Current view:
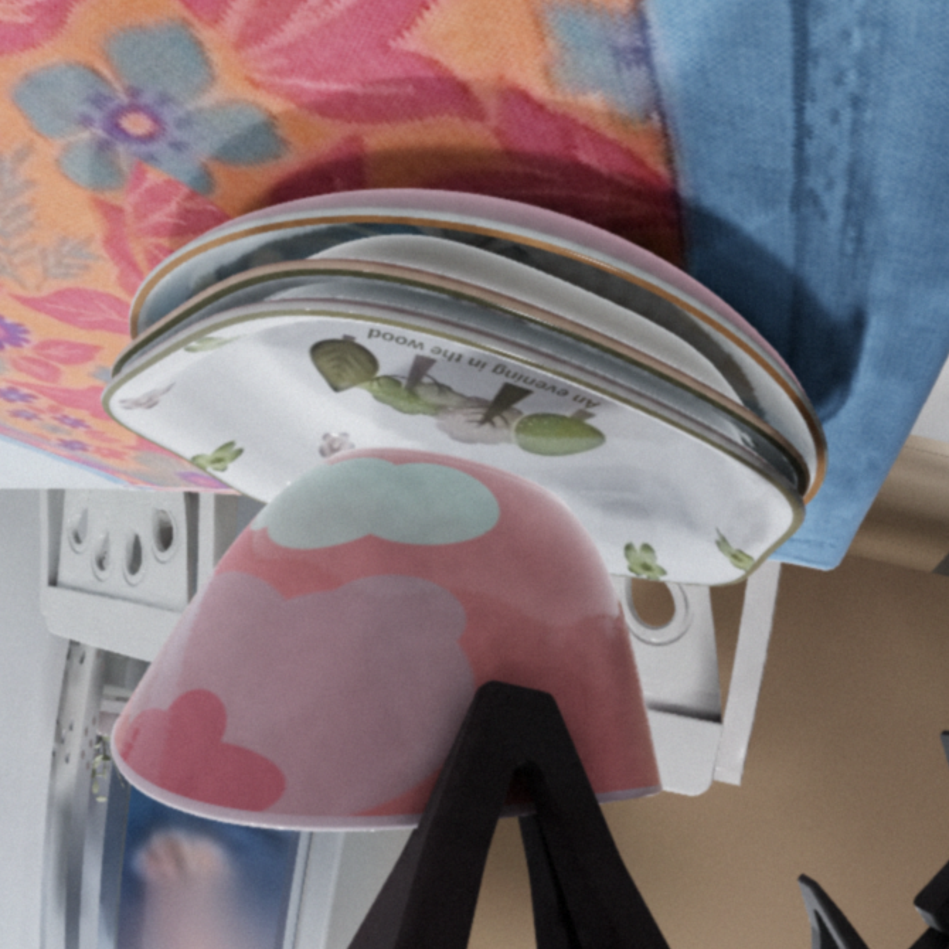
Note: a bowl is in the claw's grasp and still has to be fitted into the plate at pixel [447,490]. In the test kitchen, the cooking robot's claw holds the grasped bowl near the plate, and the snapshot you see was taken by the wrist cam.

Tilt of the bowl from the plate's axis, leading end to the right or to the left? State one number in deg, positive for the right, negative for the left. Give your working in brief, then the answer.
Leading end at (448, 492)
50 mm back along its center line: (408, 672)
If it were straight, that would be at (406, 671)
The difference has a component of 2.6 px to the right
At about 3.74 px/mm, that's 2.6 / 3.74 = 0.7 mm
Its back end leans asin(0.7 / 50) = 1° that way, so its leading end points to the left
So: -1

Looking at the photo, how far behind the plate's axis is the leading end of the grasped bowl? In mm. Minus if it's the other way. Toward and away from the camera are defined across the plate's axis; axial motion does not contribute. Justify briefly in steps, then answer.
Leading end at (448, 492), plate at (447, 490)
Gap along the axis ≈ 3.6 mm
Pushed straight in, it lands at (451, 480)
Its miss has a component of 10.4 px toward the viewer
Scale that way ≈ 0.92 px/mm
Offset = 10.4 / 0.92 = 11.3 mm
So: -11.3

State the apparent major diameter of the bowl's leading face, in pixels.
258

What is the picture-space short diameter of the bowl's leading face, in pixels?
66

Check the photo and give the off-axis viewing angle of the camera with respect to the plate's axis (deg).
75

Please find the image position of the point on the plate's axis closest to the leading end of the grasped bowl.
(444, 501)
